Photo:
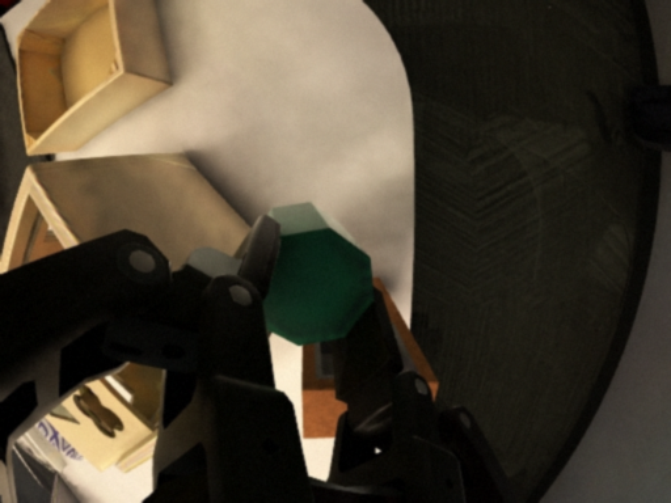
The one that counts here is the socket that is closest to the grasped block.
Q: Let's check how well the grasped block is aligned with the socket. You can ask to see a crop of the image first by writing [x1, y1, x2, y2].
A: [150, 93, 560, 503]
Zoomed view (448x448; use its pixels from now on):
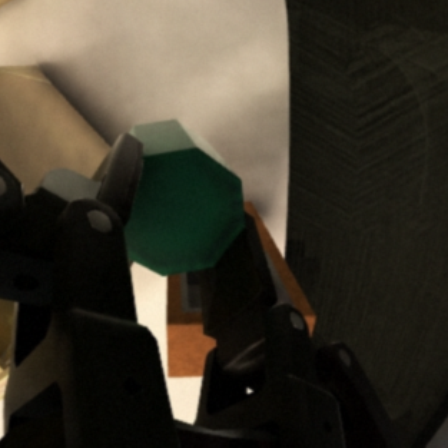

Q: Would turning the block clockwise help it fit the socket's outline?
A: Yes.

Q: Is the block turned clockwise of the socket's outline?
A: No.

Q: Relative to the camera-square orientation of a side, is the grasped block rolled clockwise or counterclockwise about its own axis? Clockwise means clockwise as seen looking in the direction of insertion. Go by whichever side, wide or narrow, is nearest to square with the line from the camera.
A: counterclockwise

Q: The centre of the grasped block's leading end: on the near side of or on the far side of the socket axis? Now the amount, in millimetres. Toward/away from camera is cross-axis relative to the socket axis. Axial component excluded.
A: 21.5 mm to the near side

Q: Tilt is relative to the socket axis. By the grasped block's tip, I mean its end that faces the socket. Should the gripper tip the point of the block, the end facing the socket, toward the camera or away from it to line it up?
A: Toward the camera

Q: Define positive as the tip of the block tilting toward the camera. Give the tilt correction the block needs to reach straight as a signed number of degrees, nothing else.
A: 5

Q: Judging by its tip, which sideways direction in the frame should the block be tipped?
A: Left

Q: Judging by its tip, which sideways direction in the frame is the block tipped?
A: Right

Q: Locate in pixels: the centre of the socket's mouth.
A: [231, 277]

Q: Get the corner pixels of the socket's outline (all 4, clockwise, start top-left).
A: [184, 255], [263, 253], [286, 303], [188, 307]

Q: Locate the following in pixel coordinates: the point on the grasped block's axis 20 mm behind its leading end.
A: [171, 186]

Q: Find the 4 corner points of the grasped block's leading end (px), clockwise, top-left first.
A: [148, 218], [194, 209], [218, 266], [158, 278]

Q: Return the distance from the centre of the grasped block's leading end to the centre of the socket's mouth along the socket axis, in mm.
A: 29.0

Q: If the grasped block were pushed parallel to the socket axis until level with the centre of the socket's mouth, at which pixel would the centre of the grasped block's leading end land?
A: [178, 305]
